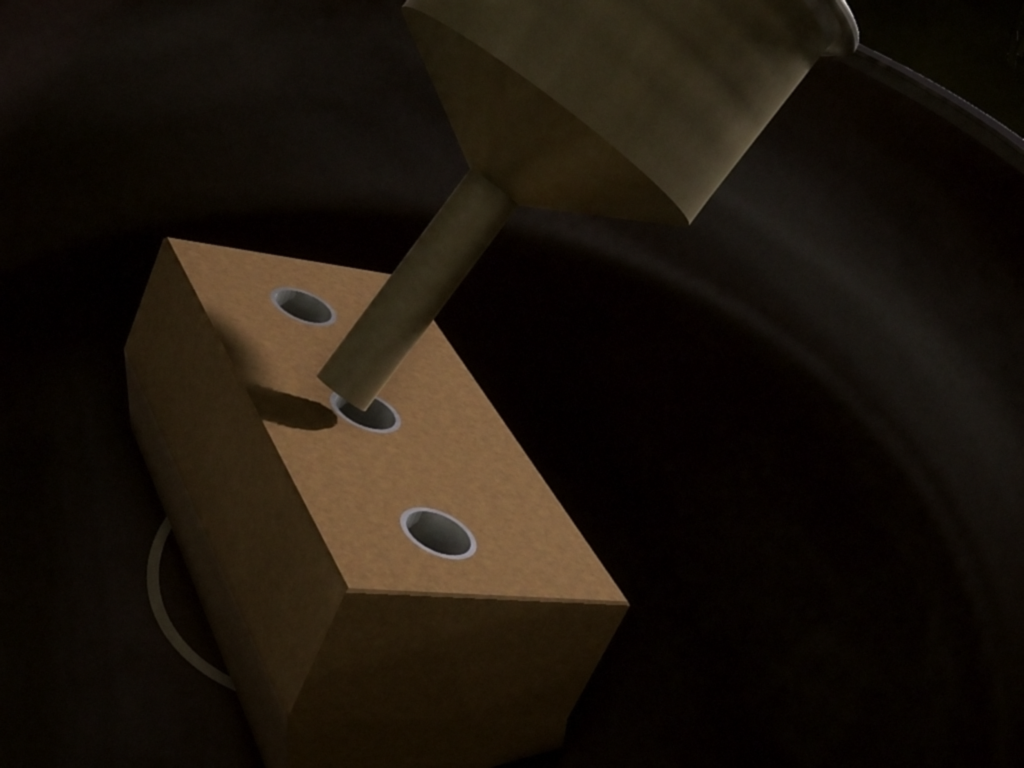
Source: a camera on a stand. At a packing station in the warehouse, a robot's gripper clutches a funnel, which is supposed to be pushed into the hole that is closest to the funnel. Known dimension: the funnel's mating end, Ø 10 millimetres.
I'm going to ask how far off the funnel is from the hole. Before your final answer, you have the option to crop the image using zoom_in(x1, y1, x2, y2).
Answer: zoom_in(180, 150, 510, 480)
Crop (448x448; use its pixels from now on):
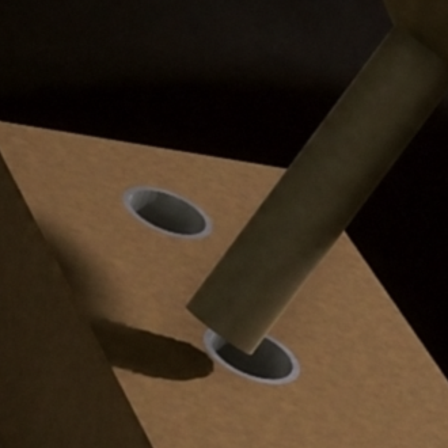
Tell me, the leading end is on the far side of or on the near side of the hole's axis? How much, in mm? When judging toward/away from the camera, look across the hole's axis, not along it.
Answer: Near side, 7 mm
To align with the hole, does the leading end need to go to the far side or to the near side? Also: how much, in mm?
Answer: Far side, 7 mm
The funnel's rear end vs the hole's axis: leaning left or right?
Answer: Right
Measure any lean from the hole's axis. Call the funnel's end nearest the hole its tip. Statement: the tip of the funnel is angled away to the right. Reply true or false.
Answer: false
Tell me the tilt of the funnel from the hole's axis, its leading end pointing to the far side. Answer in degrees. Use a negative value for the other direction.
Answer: -22
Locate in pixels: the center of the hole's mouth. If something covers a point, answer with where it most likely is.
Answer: (251, 353)
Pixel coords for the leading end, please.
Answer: (218, 330)
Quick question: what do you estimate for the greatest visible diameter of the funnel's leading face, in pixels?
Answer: 82 px
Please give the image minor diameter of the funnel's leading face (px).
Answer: 8 px
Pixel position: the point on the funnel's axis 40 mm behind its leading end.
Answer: (414, 67)
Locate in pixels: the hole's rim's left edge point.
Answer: (211, 336)
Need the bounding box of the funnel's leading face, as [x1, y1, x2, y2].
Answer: [185, 305, 251, 354]
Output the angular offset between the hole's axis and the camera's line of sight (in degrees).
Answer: 62°
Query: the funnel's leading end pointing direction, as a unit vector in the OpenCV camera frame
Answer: [-0.60, 0.80, 0.03]
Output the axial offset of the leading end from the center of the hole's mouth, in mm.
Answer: 5 mm
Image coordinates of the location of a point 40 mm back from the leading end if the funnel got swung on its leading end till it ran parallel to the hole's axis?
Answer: (340, 47)
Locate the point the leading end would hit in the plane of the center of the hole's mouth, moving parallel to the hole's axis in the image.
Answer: (204, 362)
